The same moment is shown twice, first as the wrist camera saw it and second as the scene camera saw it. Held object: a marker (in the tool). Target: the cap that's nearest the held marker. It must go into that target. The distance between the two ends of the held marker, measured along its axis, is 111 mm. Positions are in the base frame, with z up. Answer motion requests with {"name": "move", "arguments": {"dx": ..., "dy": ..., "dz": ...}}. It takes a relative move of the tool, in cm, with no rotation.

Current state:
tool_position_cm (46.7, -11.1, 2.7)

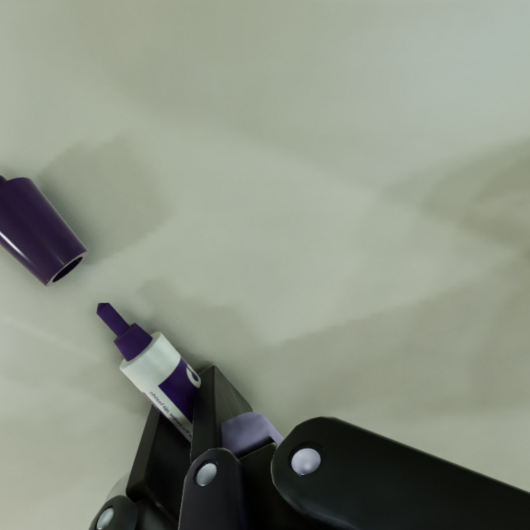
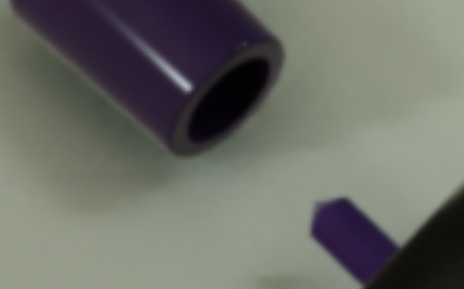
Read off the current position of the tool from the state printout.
(46.7, -11.1, 2.7)
